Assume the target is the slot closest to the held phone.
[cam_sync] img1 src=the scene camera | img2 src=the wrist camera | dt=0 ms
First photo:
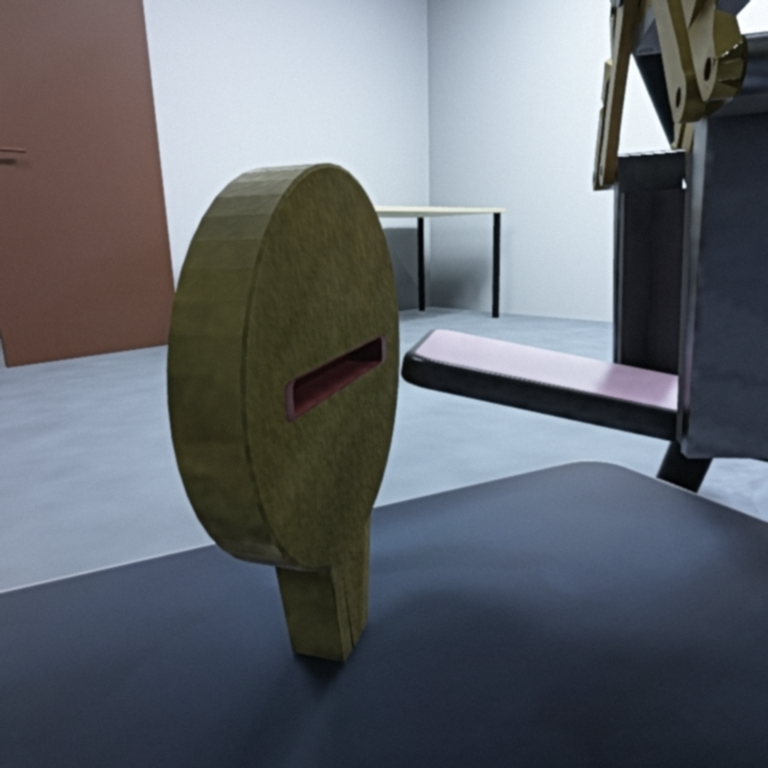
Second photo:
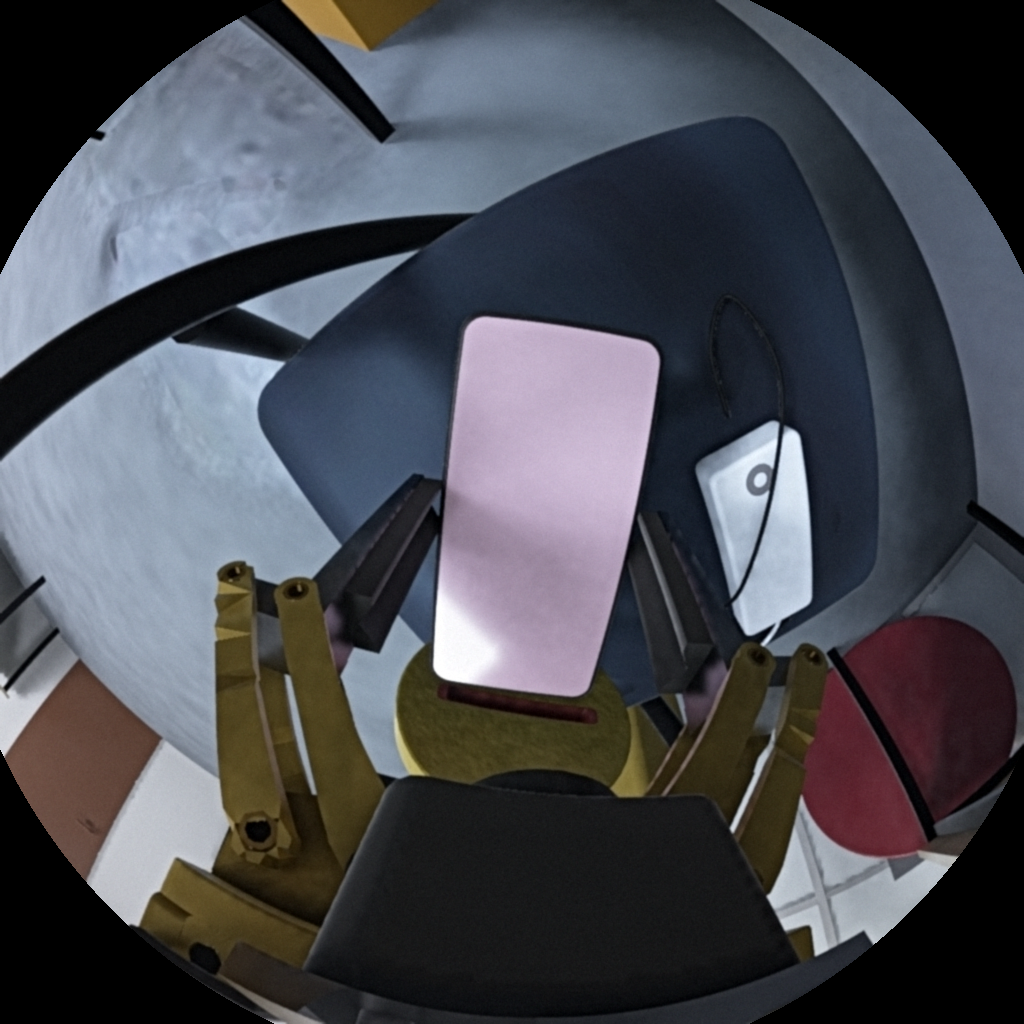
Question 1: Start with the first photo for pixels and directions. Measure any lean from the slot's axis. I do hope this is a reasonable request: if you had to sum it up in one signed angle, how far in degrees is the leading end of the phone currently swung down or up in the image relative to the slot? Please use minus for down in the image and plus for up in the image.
+9.8°

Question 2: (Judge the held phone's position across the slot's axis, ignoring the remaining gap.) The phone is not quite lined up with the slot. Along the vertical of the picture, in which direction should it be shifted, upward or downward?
Downward

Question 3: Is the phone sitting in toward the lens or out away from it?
out

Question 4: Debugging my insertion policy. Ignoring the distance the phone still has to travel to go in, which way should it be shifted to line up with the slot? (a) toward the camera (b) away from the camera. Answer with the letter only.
a

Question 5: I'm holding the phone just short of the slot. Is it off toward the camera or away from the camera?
It's off away from the camera.

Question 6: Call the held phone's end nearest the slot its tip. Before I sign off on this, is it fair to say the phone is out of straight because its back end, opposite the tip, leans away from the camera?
Yes

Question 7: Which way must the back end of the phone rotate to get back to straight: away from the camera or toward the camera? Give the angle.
Toward the camera, 8.9°

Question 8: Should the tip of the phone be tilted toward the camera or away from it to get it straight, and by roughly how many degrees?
Away from the camera, 8.9°
